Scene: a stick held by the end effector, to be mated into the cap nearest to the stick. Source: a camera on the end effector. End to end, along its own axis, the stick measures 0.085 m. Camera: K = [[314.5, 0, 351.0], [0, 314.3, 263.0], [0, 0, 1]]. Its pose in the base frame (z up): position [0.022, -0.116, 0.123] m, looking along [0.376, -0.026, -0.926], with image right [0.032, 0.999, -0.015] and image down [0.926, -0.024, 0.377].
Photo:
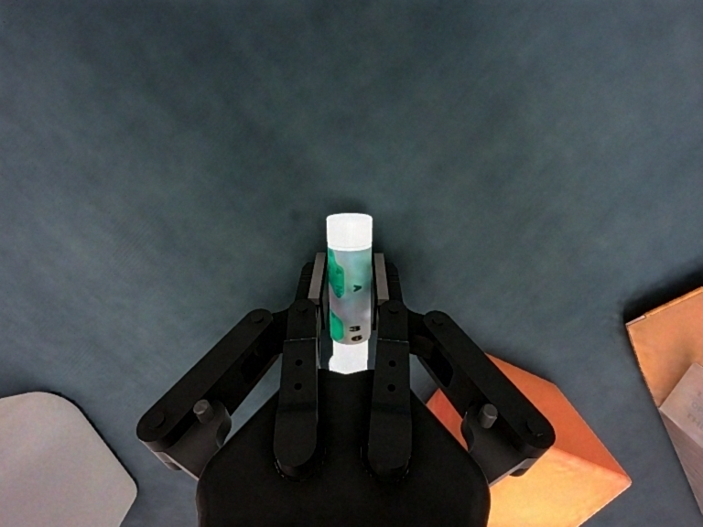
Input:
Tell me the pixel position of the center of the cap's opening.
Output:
(348, 361)
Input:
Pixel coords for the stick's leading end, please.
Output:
(350, 358)
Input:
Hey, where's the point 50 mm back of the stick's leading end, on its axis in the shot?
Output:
(349, 280)
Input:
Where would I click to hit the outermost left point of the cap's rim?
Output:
(331, 362)
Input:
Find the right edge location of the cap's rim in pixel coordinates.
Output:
(364, 361)
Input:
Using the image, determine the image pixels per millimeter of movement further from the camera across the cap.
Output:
1.1
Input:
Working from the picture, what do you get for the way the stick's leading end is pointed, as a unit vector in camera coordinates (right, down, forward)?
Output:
[0.01, 0.95, 0.31]
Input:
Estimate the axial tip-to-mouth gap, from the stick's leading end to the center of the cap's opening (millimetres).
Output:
6.5 mm
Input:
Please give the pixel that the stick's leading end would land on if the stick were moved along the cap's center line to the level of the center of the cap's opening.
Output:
(350, 367)
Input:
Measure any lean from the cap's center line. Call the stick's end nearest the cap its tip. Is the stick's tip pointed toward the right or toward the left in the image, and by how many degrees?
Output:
Toward the left, 1.6°
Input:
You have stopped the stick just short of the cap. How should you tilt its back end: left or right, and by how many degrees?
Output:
Left, 1.6°
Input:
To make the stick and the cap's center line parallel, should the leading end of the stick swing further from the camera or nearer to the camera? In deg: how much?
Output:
Further, 3.7°
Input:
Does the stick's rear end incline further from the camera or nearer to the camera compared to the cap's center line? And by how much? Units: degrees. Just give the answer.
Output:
Further, 3.7°
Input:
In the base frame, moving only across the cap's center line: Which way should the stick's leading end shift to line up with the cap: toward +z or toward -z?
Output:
-z
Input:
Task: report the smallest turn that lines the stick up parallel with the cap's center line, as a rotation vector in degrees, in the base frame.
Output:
[0, 4, 1]
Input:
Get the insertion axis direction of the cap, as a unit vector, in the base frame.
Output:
[1.00, 0.00, 0.00]
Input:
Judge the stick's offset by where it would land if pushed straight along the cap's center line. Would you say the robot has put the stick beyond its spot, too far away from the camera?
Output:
No
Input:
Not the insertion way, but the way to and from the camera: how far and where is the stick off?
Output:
4.8 mm too close to the camera
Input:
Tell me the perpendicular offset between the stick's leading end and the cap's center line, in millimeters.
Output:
5.1 mm
